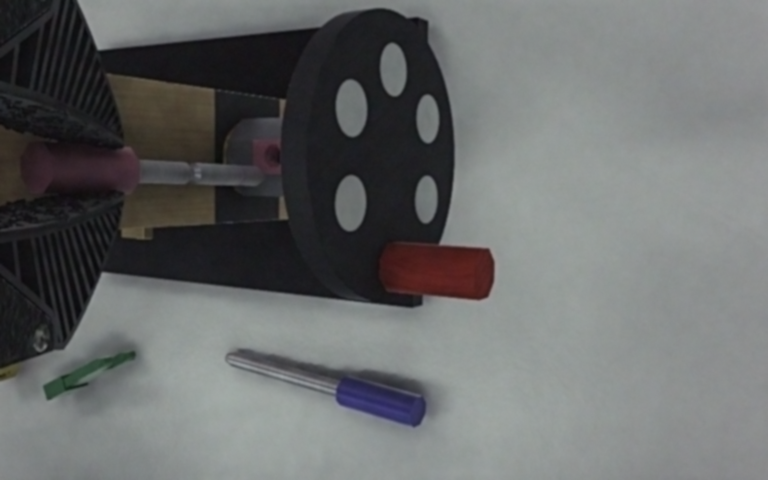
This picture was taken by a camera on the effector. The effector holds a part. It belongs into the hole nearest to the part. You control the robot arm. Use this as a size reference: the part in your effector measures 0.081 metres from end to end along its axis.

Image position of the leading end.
(262, 176)
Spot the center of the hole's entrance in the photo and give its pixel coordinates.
(272, 156)
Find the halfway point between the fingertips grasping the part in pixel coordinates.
(97, 169)
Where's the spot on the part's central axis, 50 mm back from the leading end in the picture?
(140, 171)
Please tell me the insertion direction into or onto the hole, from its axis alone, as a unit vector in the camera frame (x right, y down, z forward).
[0.52, -0.06, 0.85]
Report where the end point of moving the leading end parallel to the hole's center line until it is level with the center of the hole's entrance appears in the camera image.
(268, 176)
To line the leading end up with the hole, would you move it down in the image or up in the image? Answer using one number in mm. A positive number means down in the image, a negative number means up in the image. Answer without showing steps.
-6
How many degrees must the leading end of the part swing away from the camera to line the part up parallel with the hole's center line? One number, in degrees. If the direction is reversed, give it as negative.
-0.5
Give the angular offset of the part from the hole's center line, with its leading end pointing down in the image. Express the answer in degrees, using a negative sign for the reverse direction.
1.0
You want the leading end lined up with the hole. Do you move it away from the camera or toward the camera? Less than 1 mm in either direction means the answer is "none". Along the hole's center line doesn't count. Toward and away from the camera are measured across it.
Toward
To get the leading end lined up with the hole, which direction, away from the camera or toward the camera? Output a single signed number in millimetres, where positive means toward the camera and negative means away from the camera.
2
